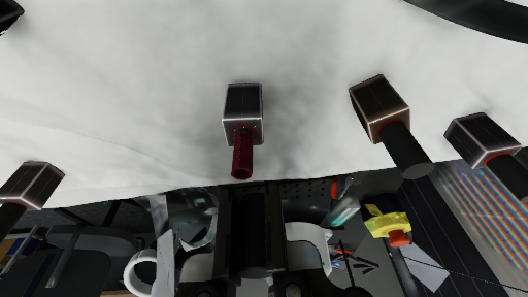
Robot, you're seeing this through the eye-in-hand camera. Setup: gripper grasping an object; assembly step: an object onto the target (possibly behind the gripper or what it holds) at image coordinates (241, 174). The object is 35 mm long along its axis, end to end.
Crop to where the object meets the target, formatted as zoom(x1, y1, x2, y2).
zoom(190, 107, 380, 297)
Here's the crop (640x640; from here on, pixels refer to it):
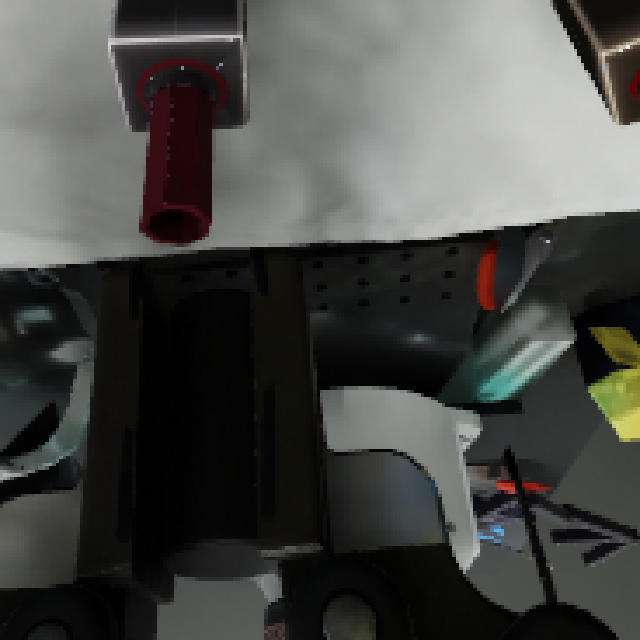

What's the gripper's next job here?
Tilt the object's tail end 4° away from the viewer, pivoting on its leading end. Move the object 7.8 mm to the left and 3.2 mm toward the viewer. Then slide it straight on.
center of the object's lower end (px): [221, 316]
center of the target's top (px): [175, 225]
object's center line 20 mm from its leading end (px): [223, 442]
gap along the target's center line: 15.3 mm
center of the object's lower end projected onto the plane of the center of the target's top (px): [220, 236]
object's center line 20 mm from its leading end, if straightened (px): [224, 446]
